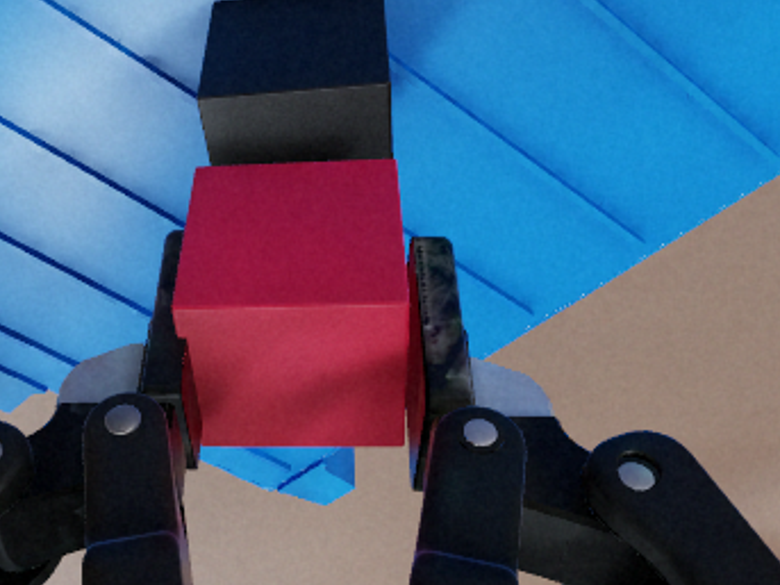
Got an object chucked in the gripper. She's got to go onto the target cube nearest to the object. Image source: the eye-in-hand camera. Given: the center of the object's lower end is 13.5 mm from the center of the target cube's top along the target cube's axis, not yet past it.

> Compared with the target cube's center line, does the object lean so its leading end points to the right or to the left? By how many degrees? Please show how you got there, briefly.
Leading end at (299, 237)
30 mm back along its center line: (295, 358)
If it were straight, that would be at (295, 362)
The difference has a component of 0.1 px to the left
At about 6.11 px/mm, that's 0.1 / 6.11 = 0.0 mm
Its rear end leans asin(0.0 / 30) = 0° that way
So: 0 degrees

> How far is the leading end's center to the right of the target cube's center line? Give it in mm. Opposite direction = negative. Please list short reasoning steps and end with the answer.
Leading end at (299, 237), target cube at (300, 166)
Gap along the axis ≈ 13.5 mm
Pushed straight on, it lands at (301, 190)
Its miss has a component of 1.5 px to the right
Scale that way ≈ 5.14 px/mm
Offset = 1.5 / 5.14 = 0.3 mm
So: 0.3

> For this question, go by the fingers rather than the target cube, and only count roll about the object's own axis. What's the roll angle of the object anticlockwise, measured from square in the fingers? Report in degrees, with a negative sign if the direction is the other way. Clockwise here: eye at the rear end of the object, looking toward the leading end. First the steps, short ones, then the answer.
Across its leading end, its midline runs from (207, 240) to (395, 234)
Square in the fingers, that would run from (206, 238) to (395, 236)
So it's rolled about 1° anticlockwise
So: 1

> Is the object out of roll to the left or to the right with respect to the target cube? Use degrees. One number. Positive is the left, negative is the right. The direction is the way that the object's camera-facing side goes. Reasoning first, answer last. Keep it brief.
Across its leading end, its midline runs from (207, 240) to (395, 234)
Matched to the target cube, that would run from (207, 242) to (395, 231)
So it's rolled about 2° to the right
So: -2

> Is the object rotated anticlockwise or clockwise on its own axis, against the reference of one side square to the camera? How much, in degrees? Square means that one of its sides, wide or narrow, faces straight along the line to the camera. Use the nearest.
Anticlockwise, 5 degrees

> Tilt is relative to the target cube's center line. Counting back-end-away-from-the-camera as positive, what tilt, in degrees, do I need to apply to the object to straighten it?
2 degrees

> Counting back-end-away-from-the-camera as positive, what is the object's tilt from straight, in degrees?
-2 degrees

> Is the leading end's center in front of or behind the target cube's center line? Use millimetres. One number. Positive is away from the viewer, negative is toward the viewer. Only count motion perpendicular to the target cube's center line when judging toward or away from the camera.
6.0

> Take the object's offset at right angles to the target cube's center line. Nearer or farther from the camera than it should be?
farther

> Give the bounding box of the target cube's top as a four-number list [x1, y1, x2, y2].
[194, 80, 396, 238]

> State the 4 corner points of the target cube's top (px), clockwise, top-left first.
(194, 97), (391, 80), (396, 228), (224, 238)

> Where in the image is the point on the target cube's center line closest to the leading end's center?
(299, 213)
